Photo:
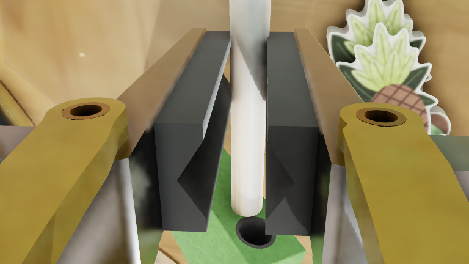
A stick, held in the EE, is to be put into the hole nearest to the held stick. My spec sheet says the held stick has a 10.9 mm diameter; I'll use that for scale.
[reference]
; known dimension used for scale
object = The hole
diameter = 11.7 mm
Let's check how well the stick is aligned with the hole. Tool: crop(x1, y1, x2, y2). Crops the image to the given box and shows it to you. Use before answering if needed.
crop(180, 114, 330, 264)
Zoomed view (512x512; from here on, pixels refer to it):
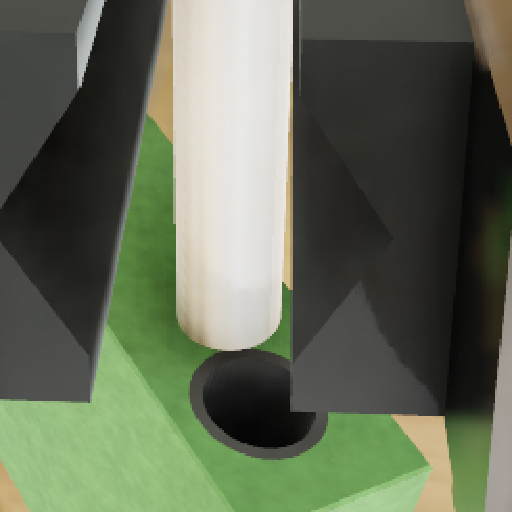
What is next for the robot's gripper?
Swing the stick's rear end 12 deg right, pivoting on its leading end. Shift the stick 5.7 mm right and 8.4 mm to the near side. Then guide it straight in.
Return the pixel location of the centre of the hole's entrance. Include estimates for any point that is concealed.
(259, 401)
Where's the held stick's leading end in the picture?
(228, 317)
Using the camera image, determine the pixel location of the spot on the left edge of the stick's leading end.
(178, 308)
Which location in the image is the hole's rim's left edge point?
(203, 382)
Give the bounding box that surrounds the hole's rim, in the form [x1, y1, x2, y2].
[202, 357, 315, 448]
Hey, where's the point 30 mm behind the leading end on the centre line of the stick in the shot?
(232, 84)
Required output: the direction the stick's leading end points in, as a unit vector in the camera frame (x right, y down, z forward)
[0.00, 0.83, 0.56]
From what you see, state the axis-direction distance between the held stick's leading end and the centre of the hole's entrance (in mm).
1.6 mm
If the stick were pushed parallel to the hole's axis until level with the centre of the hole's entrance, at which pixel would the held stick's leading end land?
(225, 327)
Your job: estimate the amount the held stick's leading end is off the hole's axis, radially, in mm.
10.2 mm
